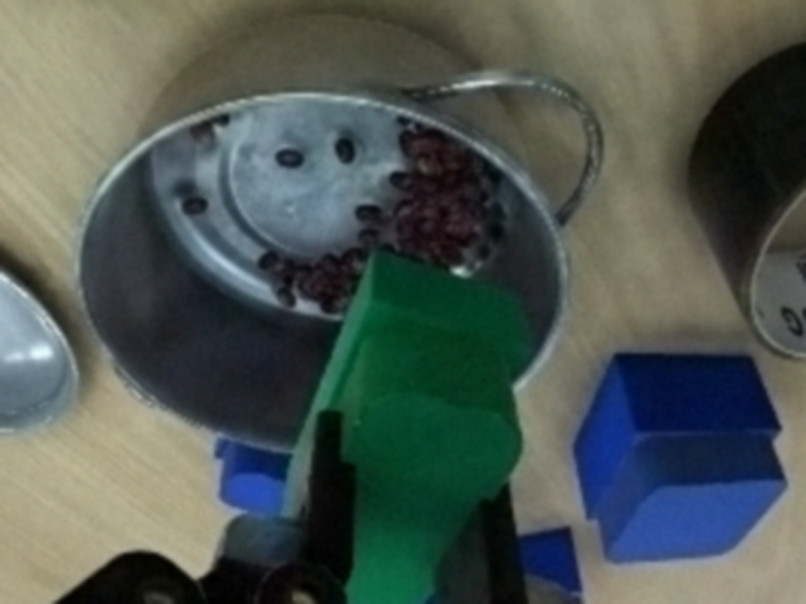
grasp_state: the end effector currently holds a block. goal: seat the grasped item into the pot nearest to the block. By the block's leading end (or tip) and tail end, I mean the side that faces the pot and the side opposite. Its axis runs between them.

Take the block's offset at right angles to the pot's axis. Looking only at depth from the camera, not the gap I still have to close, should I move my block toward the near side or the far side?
Toward the far side.
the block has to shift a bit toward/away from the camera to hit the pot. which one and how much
away, 1.7 mm
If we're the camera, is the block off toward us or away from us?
toward us
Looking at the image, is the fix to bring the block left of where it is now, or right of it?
The fix is to bring it left.
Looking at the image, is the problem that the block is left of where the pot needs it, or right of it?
It's right of it.
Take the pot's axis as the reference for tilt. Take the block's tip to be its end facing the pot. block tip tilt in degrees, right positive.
1.8
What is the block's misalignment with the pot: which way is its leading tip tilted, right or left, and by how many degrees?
Right, 1.8 degrees
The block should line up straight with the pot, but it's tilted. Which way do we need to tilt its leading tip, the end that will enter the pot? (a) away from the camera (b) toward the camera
b
